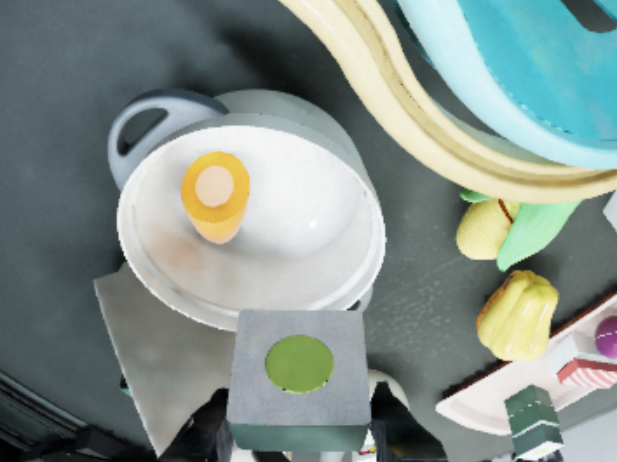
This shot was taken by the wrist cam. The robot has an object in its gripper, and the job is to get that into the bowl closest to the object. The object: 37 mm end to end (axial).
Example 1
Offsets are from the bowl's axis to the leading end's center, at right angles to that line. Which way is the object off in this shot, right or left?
It's off to the right.
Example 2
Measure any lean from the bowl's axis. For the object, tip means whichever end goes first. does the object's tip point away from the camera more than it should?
no
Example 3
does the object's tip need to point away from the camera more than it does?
yes
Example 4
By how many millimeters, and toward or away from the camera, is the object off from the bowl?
16.8 mm toward the camera.
